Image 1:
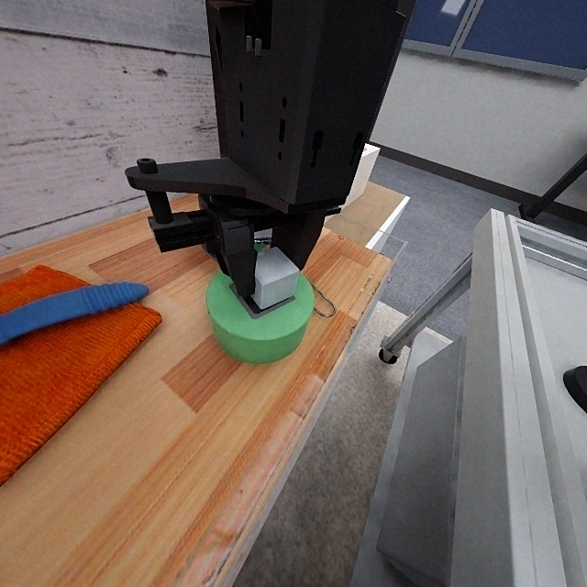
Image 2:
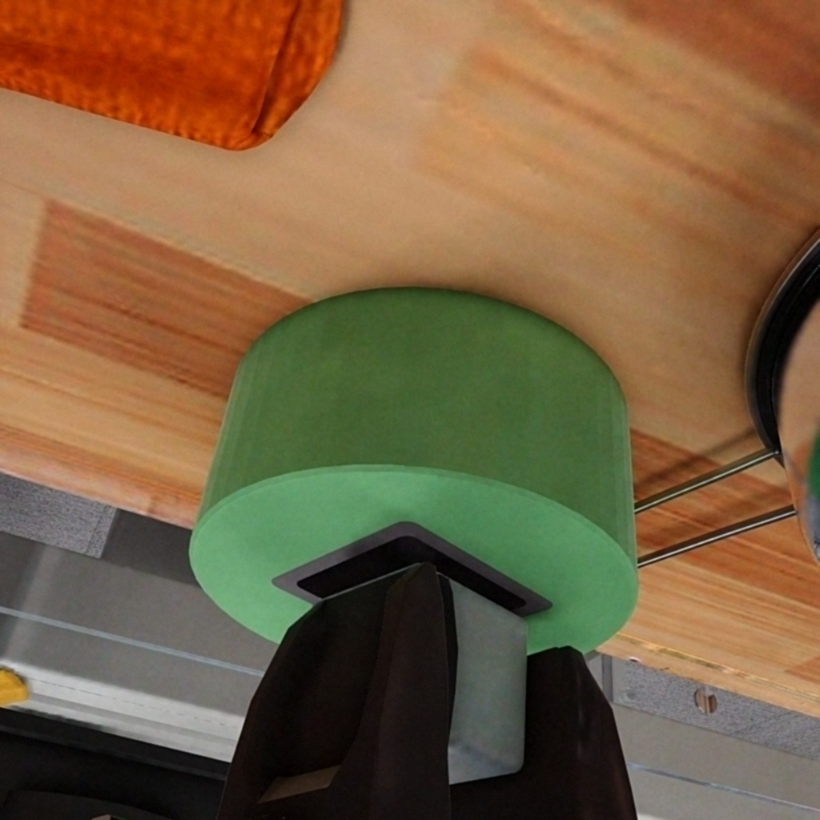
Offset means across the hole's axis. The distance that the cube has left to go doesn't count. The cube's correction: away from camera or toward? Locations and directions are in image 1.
Toward the camera.

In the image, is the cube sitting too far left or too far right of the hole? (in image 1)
Right
